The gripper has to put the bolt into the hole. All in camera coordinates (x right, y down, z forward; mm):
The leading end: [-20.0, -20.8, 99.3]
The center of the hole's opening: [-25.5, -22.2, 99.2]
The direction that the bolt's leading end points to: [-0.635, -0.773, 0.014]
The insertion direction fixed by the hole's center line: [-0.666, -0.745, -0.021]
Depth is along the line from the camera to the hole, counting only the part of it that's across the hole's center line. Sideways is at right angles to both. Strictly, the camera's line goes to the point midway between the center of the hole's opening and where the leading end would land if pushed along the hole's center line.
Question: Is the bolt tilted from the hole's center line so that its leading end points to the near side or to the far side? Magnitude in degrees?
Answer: far side, 2 degrees
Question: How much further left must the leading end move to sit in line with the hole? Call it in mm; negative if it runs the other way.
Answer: 3
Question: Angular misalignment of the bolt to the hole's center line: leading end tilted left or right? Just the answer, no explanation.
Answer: right
